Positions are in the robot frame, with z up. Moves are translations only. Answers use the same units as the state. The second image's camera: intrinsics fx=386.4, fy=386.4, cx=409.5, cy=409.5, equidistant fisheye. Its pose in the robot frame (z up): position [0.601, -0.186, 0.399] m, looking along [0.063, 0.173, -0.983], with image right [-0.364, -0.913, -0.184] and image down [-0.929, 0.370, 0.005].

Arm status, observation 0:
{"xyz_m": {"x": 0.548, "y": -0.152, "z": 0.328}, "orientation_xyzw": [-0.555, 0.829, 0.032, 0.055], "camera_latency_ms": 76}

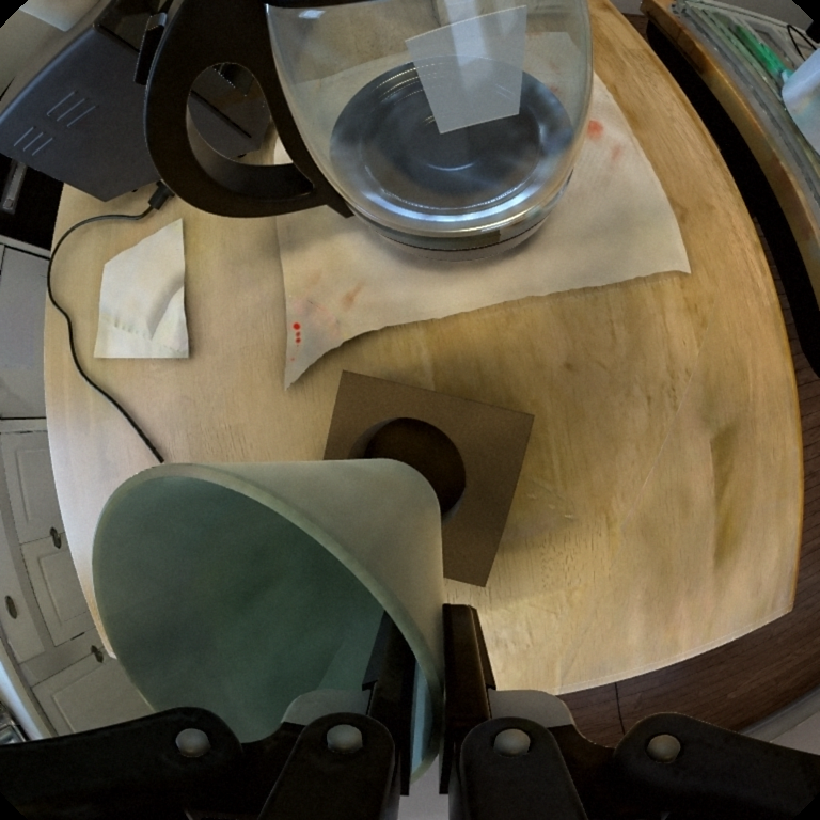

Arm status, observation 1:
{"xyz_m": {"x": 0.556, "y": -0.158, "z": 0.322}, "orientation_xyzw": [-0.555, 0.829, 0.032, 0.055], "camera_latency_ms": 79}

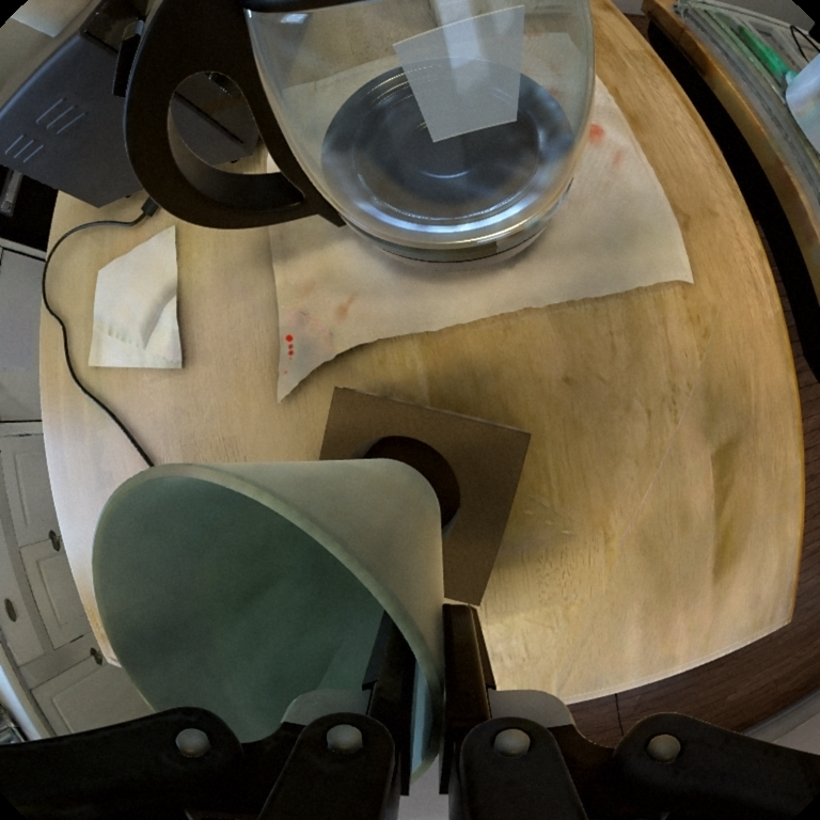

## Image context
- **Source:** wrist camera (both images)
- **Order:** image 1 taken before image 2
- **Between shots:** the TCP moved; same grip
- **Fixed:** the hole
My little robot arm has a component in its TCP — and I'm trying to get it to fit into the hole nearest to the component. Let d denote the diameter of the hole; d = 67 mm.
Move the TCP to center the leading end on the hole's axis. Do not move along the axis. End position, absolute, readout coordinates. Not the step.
{"x": 0.558, "y": -0.161, "z": 0.322}

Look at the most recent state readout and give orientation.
[-0.555, 0.829, 0.032, 0.055]

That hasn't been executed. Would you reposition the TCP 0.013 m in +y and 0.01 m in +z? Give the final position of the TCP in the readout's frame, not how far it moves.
{"x": 0.556, "y": -0.145, "z": 0.332}
